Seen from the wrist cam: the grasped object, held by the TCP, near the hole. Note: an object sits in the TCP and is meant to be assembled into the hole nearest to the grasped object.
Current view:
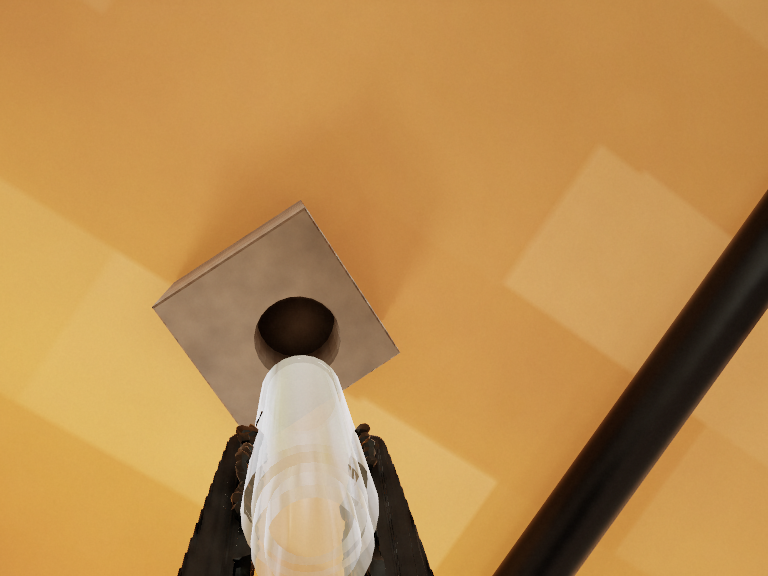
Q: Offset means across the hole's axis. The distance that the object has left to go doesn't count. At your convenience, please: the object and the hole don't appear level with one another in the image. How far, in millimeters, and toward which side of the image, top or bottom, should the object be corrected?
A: Toward the top, 6.3 mm
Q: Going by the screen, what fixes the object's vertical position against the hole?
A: Bring it higher
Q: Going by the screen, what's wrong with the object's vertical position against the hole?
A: It's low
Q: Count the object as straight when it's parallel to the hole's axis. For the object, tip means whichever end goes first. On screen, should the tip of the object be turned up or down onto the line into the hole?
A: up
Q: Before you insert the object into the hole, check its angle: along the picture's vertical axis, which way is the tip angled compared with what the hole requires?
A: Down
